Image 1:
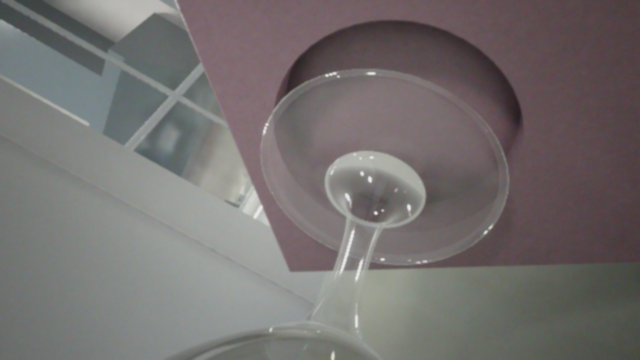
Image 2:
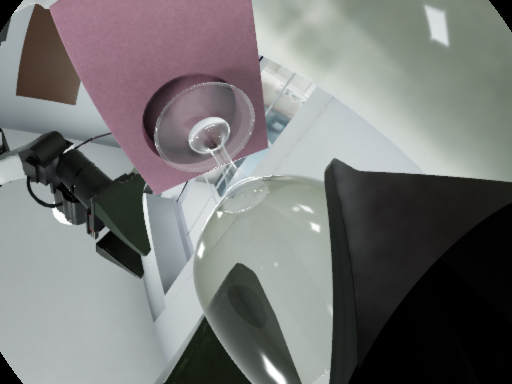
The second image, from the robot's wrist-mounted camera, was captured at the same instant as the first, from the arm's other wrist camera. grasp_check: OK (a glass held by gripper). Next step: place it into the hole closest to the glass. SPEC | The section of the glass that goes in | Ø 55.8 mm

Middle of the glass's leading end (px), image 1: [378, 176]
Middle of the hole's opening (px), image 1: [392, 140]
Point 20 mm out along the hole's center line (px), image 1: [379, 193]
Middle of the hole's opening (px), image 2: [194, 123]
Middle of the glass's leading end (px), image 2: [206, 130]
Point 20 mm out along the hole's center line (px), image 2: [201, 142]
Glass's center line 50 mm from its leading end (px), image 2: [247, 200]
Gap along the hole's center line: 7.0 mm
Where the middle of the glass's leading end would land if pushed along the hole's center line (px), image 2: [203, 124]
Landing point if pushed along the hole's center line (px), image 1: [382, 158]
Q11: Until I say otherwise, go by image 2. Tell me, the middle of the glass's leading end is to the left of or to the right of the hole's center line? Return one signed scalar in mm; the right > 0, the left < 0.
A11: +4.6
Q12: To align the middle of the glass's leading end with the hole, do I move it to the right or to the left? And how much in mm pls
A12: Left, 4.6 mm
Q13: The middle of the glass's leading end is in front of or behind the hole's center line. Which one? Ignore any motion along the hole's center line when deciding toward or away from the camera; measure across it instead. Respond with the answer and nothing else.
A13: Behind
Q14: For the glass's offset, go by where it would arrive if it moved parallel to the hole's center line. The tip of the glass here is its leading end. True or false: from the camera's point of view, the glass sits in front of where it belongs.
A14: False
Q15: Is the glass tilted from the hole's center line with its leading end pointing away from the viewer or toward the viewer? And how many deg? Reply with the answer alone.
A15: Toward, 3.3°
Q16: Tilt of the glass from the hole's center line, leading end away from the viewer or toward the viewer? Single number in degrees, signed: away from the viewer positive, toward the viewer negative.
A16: -3.3
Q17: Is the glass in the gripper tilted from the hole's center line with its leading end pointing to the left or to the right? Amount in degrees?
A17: Left, 3.0°
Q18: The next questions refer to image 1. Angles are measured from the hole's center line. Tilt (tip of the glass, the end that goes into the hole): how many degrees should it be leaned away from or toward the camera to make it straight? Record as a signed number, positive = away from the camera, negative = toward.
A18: 4.1°
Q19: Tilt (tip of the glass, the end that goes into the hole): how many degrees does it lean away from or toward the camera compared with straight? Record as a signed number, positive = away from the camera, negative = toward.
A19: -4.1°
